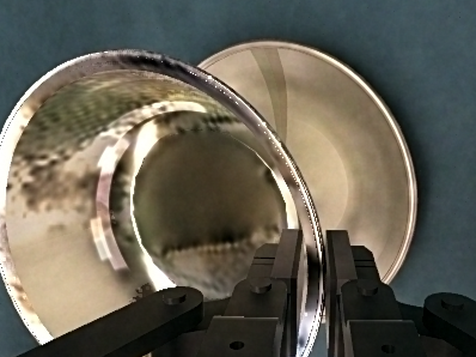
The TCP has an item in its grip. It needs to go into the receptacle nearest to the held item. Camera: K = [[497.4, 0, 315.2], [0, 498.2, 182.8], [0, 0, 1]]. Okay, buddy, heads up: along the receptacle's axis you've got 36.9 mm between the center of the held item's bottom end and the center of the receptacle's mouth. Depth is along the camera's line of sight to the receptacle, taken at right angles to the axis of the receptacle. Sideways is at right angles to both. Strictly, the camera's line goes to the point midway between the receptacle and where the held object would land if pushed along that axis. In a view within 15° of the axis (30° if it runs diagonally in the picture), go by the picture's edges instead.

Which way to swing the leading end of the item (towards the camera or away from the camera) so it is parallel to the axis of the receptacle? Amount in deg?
towards, 5°

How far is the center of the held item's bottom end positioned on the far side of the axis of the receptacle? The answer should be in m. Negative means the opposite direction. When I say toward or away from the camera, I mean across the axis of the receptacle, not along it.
+0.009

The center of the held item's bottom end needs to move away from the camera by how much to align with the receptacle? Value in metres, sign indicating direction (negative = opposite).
-0.009

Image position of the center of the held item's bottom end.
(207, 216)

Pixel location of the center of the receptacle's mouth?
(270, 191)

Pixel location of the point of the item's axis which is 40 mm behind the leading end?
(144, 249)

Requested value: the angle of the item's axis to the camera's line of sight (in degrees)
35°

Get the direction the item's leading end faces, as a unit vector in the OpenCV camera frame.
[0.32, -0.21, 0.92]

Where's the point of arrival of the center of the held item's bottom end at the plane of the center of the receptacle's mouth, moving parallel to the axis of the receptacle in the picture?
(253, 193)
